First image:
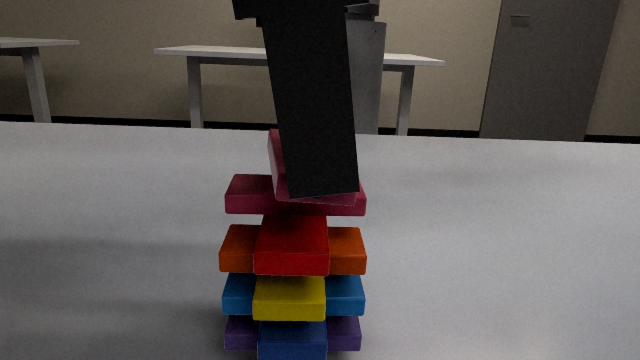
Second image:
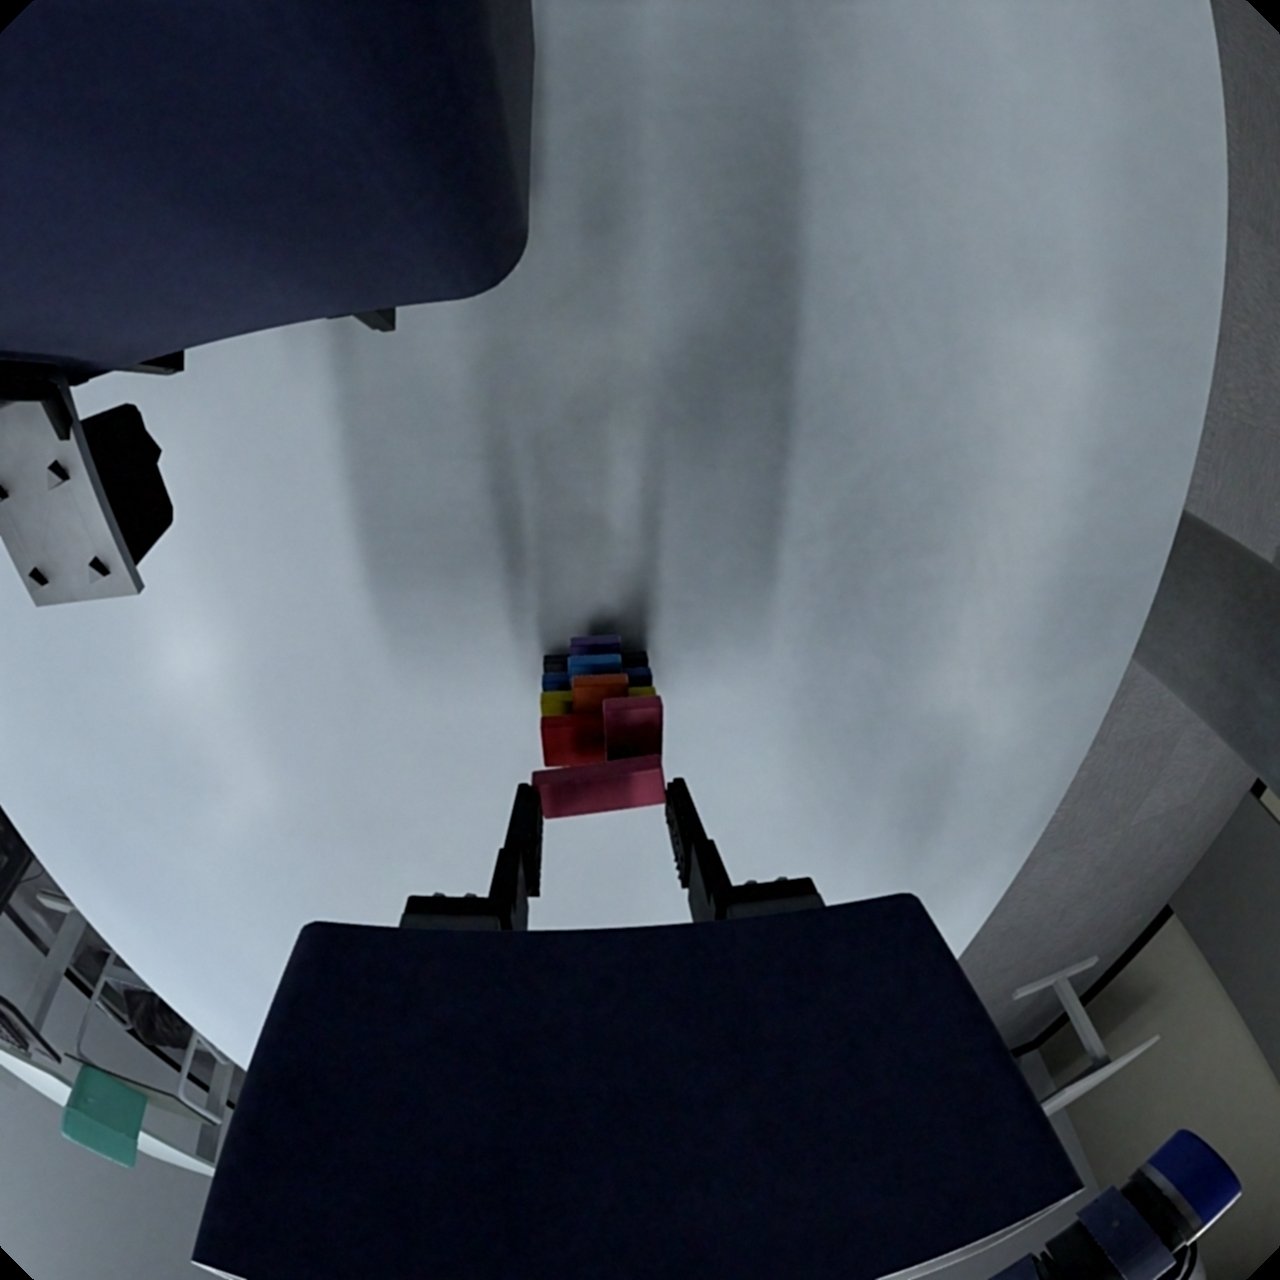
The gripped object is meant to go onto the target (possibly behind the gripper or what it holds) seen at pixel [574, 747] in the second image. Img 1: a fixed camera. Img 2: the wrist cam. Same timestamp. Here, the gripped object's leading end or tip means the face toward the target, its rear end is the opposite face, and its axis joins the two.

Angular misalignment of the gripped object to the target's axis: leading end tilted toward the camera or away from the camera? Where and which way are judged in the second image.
Toward
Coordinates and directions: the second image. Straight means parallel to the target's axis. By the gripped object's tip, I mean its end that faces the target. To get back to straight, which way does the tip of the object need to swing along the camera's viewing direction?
Away from the camera
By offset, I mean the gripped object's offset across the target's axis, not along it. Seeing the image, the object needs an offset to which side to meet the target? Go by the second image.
The left
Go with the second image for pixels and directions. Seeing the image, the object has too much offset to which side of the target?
The right
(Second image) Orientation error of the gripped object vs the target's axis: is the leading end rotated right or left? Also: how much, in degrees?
Right, 1°
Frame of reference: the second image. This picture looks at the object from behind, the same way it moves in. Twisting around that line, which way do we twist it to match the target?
Clockwise.
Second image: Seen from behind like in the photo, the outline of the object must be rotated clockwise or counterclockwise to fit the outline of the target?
clockwise
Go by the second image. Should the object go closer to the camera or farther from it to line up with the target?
Closer
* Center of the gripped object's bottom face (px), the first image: [304, 173]
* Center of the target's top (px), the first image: [293, 233]
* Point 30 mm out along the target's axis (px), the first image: [295, 127]
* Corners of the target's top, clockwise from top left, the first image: [262, 215], [327, 217], [330, 255], [251, 253]
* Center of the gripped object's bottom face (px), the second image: [600, 780]
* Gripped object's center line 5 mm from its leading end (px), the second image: [600, 791]
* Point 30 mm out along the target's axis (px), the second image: [576, 808]
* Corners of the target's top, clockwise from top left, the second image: [539, 726], [606, 723], [606, 766], [543, 769]
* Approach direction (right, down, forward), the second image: [-0.11, -0.51, 0.85]
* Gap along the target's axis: 15 mm
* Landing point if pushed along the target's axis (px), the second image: [597, 751]
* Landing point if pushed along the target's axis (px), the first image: [302, 221]
